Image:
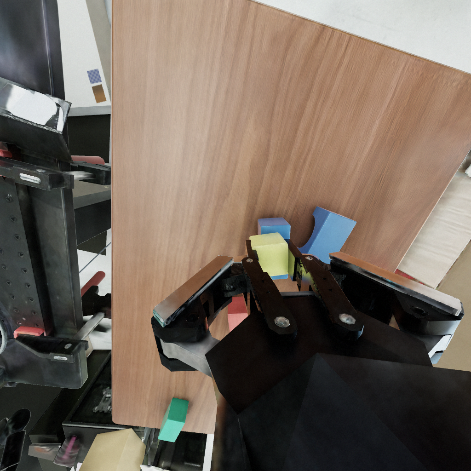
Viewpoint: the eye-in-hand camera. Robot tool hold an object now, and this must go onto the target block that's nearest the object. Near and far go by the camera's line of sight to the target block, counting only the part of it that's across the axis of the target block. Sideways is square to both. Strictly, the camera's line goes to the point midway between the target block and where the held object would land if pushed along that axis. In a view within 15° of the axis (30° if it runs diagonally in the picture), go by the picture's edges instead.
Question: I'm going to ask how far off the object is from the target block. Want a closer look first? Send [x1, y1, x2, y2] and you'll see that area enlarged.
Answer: [200, 180, 320, 300]
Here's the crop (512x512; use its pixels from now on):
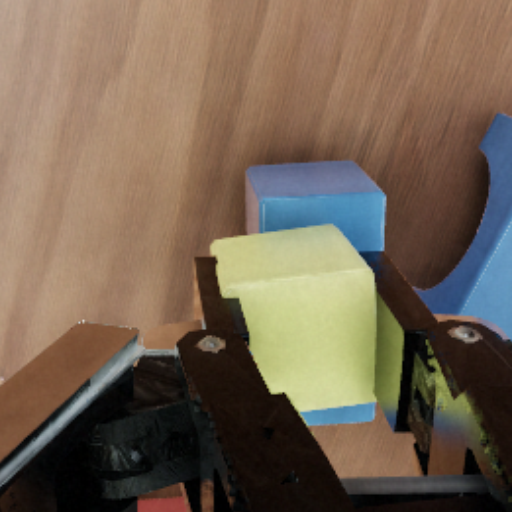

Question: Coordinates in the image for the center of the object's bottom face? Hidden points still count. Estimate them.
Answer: (279, 289)

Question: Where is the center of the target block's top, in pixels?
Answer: (321, 317)

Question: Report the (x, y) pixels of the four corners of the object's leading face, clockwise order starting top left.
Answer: (208, 239), (338, 220), (347, 337), (223, 354)

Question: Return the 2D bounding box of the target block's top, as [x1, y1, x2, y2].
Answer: [259, 191, 388, 430]

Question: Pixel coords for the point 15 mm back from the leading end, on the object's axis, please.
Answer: (291, 315)

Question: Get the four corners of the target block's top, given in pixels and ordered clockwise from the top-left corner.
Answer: (259, 199), (388, 191), (376, 424), (261, 430)

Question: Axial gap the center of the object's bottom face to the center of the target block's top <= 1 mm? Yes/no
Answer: Yes

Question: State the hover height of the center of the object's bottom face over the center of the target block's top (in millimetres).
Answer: 1.0

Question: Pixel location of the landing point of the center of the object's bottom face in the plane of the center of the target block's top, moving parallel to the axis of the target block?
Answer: (278, 287)

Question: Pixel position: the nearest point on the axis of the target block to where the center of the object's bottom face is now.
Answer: (322, 319)

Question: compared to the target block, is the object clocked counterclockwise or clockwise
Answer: counterclockwise

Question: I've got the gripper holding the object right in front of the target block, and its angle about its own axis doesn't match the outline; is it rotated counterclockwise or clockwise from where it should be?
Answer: It's rotated 5° counterclockwise from where it should be.

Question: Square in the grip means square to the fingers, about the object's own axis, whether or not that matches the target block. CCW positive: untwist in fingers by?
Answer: -7°

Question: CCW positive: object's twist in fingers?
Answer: +7°

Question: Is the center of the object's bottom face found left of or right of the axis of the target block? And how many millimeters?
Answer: 6.1 mm left

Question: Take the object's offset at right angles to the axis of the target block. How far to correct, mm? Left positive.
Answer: -6.1 mm

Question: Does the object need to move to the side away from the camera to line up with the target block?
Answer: Yes

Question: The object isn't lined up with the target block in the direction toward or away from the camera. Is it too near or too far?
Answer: Too near

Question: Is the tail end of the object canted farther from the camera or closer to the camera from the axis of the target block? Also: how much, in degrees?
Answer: 3° closer

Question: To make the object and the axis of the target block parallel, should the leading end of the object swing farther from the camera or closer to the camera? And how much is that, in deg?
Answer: 3° closer
